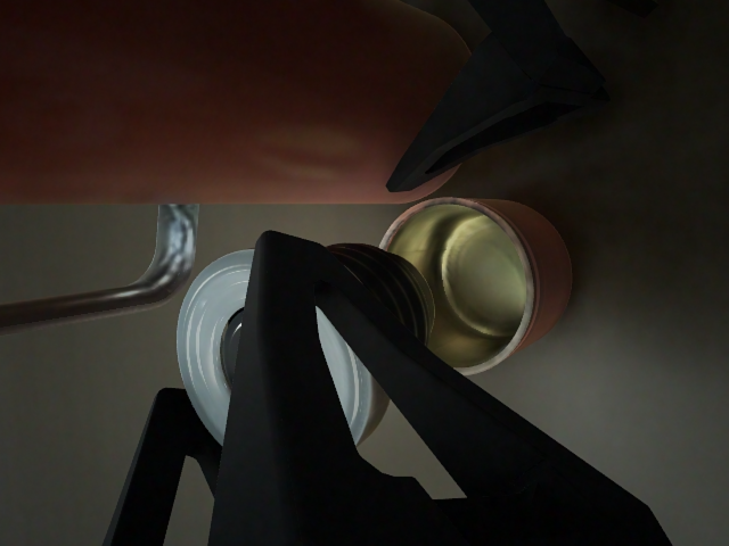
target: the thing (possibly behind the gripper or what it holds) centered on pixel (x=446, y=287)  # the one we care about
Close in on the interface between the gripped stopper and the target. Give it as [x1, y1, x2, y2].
[260, 110, 640, 490]
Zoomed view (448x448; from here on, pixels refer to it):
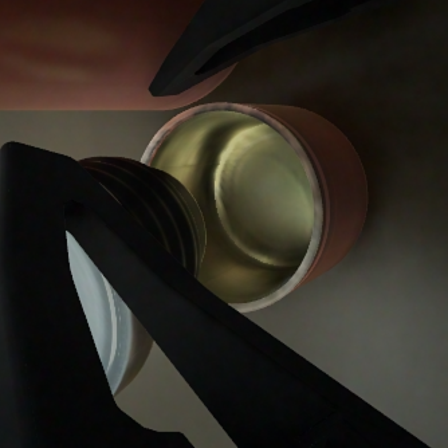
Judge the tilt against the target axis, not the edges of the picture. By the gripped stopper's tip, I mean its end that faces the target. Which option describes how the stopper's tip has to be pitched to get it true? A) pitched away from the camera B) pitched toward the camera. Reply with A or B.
B
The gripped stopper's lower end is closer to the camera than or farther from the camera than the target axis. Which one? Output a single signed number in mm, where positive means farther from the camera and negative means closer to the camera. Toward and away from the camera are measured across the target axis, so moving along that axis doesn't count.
-5
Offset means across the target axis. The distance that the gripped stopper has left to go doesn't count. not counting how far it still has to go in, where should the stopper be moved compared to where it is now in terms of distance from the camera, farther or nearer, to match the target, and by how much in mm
farther, 5 mm
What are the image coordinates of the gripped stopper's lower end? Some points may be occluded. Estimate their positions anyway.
(147, 229)
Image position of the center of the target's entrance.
(219, 209)
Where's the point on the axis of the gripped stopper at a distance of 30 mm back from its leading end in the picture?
(81, 263)
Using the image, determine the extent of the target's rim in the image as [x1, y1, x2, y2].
[139, 111, 313, 305]
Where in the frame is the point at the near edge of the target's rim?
(310, 186)
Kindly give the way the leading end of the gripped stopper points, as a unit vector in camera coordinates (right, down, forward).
[0.49, -0.20, 0.85]
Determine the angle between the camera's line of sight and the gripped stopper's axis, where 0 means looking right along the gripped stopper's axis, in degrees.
31.4°
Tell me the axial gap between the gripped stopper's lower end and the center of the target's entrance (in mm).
47 mm
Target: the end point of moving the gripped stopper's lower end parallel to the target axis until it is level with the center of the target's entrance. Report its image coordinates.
(235, 207)
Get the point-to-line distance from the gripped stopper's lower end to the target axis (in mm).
5 mm
